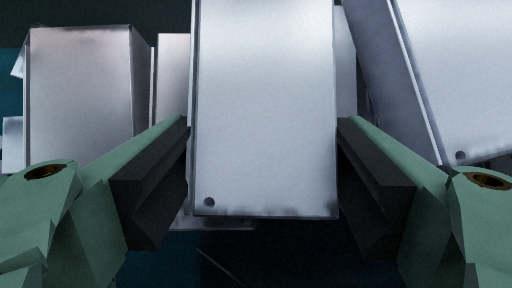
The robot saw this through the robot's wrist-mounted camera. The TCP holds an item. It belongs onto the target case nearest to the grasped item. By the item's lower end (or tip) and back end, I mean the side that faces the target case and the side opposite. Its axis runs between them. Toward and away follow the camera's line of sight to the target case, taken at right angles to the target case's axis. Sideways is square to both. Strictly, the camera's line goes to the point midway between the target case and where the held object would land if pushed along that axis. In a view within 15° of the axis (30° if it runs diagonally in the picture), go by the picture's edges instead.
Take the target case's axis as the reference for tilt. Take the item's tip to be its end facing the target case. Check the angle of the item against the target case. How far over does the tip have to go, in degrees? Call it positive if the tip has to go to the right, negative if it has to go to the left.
-5°

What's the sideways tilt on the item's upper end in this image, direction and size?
Left, 5°

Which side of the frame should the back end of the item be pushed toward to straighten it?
Right

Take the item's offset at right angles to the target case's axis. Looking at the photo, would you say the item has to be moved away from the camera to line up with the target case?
Yes

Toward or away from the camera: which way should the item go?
Away from the camera

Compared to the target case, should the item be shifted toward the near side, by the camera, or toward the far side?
Toward the far side, 16.5 mm.

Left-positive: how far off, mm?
18.1 mm

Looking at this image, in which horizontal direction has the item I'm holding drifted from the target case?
To the left.
